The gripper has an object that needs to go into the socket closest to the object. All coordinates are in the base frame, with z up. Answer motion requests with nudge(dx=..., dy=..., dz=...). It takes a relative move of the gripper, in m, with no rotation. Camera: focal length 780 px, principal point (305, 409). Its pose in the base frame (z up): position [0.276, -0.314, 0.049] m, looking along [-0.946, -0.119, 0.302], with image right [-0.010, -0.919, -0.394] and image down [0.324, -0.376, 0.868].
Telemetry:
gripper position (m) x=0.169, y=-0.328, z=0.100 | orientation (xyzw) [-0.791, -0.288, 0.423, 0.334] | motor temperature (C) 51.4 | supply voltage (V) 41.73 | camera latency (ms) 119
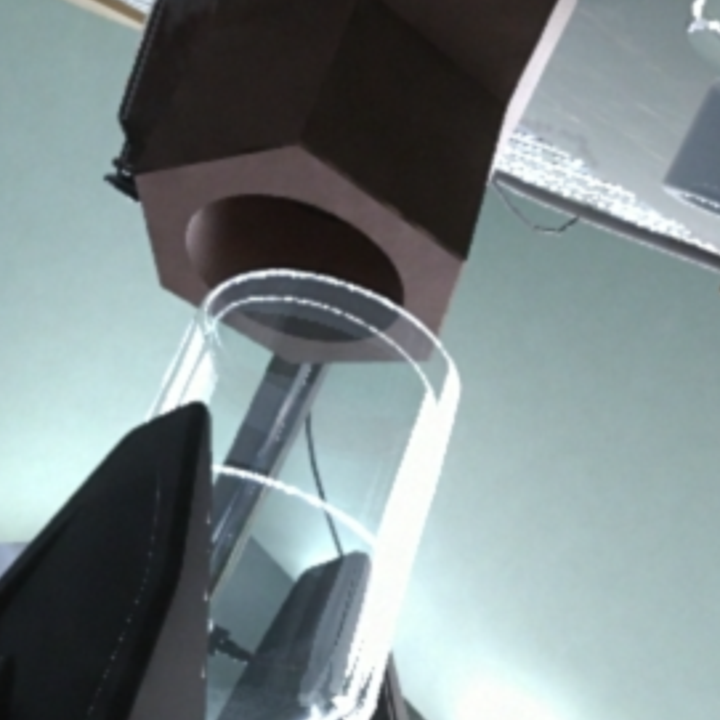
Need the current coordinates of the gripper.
x=0.169, y=-0.328, z=0.100
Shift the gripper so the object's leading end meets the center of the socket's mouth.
nudge(dx=-0.031, dy=0.009, dz=-0.004)
